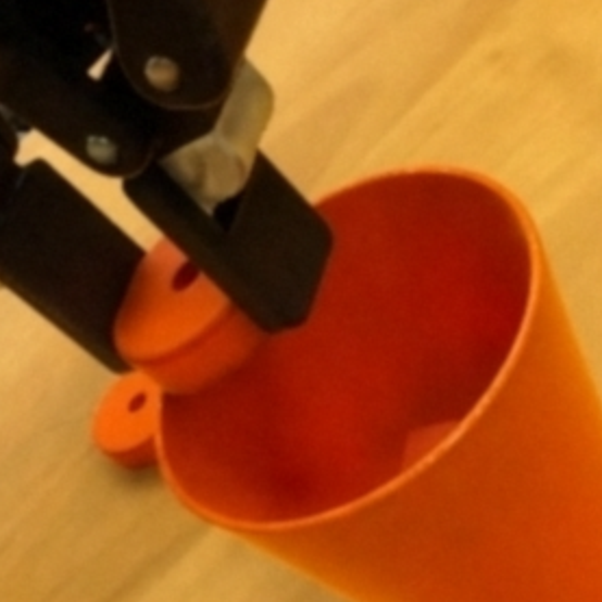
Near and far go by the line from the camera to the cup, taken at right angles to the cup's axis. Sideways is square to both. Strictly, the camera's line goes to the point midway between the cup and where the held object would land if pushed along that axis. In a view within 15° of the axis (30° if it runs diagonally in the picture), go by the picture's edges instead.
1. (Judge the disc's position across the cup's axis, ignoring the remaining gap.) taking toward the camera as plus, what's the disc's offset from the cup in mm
-11 mm
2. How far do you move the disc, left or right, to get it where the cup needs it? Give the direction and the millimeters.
10 mm right
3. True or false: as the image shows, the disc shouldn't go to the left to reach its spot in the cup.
True
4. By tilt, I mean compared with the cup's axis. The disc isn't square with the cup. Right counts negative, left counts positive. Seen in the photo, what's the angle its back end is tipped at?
4.3°
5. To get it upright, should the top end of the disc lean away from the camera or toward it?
toward
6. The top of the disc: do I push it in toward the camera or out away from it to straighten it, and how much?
In toward the camera, 3.6 degrees
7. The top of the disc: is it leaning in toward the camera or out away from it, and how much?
Out away from the camera, 3.6 degrees
